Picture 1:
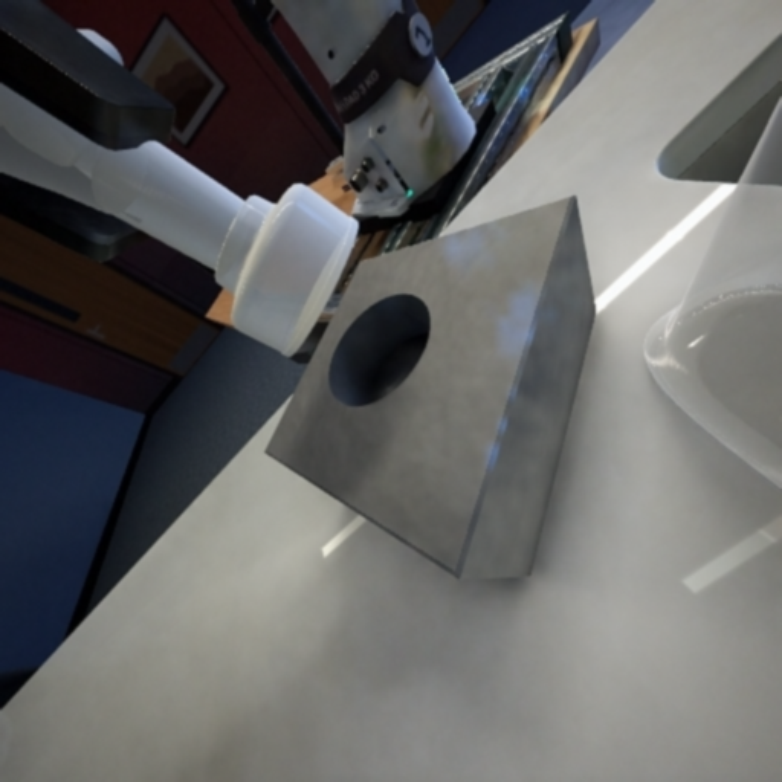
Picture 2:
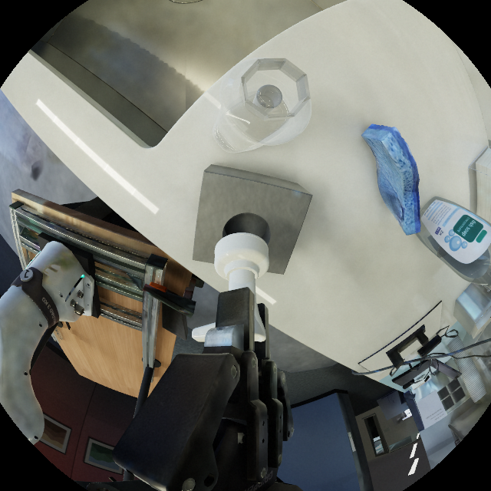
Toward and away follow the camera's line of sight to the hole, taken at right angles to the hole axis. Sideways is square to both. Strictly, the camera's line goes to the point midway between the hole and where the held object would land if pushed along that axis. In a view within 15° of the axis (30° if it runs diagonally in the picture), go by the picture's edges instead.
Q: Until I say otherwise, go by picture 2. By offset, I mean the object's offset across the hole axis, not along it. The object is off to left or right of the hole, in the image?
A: Left
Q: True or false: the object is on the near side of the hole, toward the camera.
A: False
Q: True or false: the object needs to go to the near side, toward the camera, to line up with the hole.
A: True
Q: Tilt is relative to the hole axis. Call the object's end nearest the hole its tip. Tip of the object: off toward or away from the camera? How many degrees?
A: Toward, 18°
